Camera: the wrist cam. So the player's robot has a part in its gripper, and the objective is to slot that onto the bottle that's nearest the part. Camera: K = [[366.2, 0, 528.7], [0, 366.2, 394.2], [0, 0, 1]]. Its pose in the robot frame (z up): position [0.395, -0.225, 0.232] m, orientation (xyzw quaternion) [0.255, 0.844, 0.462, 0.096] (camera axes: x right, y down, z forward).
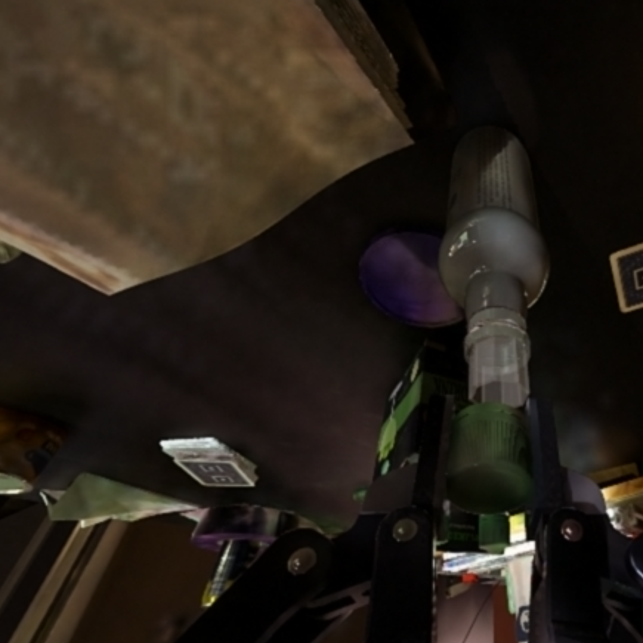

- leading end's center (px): [490, 430]
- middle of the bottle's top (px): [499, 396]
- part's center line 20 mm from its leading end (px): [489, 483]
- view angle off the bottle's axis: 56.2°
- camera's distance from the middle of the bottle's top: 12.4 cm
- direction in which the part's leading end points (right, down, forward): [-0.08, -0.66, 0.74]
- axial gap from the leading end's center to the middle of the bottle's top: 13 mm
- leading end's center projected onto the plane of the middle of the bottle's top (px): [489, 396]
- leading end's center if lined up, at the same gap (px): [500, 429]
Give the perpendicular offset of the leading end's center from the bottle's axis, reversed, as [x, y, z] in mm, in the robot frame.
[-2.7, 1.7, 0.0]
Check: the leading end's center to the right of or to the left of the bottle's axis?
left
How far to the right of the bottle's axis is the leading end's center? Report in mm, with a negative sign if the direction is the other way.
-3
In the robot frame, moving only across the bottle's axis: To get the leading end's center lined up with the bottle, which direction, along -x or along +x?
-x
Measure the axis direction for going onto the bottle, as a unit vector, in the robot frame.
[0.00, 0.00, -1.00]
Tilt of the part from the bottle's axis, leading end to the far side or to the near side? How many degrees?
far side, 14.4°
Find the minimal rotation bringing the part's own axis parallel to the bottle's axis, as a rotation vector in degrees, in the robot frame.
[-12, 8, 0]
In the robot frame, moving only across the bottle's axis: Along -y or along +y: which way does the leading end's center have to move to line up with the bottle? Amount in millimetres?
+y, 2 mm
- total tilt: 14.4°
